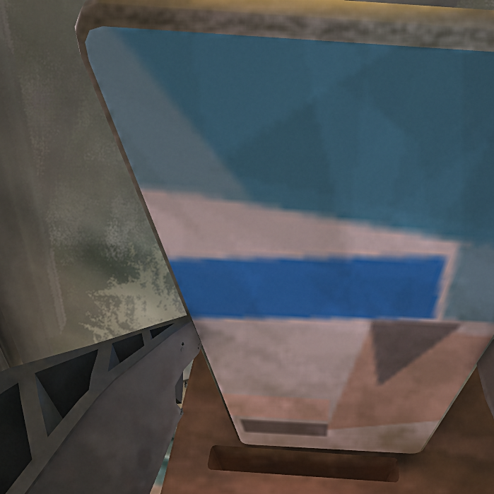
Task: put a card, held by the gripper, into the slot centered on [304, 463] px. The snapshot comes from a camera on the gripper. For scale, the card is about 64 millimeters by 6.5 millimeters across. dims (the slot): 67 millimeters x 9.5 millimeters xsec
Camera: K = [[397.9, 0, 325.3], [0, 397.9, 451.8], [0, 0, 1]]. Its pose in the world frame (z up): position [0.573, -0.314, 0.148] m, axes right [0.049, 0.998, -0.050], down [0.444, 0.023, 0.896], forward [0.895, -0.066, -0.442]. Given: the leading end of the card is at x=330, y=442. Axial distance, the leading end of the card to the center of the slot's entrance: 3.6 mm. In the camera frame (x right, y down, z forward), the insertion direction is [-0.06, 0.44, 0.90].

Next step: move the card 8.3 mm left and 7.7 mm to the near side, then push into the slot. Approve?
No. Swing the card's tail end 3° to the far side, pivoting on its leading end. Then make that move, and guide it straight in.

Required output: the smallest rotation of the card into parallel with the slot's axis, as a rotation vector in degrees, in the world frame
[0, -3, -2]

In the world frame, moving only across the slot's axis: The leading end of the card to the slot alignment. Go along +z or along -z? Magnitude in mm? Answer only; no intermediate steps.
+z, 7.4 mm

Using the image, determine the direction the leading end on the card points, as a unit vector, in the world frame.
[1.00, -0.08, -0.05]

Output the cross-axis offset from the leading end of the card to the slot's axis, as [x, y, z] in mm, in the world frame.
[-1.0, -8.5, 7.4]

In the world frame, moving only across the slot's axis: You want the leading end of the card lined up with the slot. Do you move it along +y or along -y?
-y

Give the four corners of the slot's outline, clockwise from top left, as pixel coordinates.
x=211, y=444, x=398, y=458, x=399, y=482, x=206, y=469

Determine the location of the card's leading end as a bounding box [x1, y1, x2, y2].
[241, 428, 418, 455]

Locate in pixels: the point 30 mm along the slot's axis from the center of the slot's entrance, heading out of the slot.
x=306, y=420

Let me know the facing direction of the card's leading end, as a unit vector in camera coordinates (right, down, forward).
[-0.03, 0.39, 0.92]

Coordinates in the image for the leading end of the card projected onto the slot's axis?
x=304, y=459

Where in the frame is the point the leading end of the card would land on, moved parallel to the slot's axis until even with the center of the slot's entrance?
x=329, y=446

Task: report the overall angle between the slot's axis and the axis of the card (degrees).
4°
